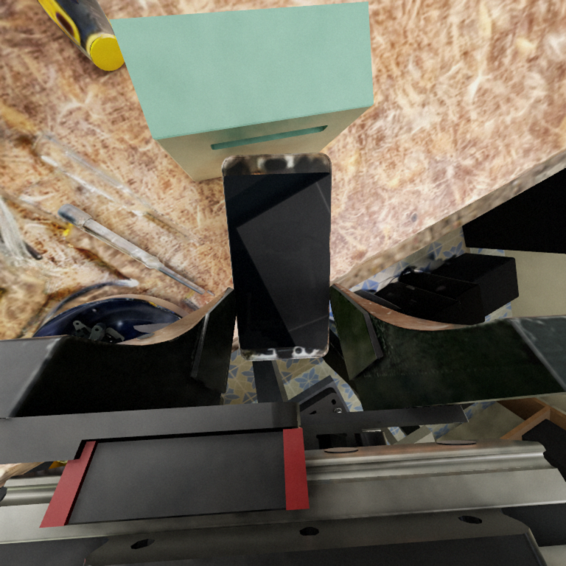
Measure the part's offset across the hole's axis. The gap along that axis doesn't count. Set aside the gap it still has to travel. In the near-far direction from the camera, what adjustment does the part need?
Move it nearer the camera.

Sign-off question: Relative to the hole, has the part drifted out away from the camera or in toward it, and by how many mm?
Out away from the camera, 5.5 mm

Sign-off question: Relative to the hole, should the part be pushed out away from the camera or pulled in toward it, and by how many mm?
In toward the camera, 5.5 mm

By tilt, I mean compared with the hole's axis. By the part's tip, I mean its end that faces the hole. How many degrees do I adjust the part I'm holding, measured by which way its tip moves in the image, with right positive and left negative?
-10°

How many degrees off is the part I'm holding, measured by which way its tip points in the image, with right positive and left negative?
10°

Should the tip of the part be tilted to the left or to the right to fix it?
The tip should be tilted to the left.

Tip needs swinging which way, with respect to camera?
Toward the camera.

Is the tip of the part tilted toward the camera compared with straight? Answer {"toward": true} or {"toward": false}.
{"toward": false}

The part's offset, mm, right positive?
1.3 mm

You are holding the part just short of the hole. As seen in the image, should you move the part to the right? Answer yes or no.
No

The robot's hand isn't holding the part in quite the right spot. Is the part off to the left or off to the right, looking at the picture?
It's off to the right.

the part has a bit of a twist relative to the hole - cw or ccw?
ccw

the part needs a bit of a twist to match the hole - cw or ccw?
cw
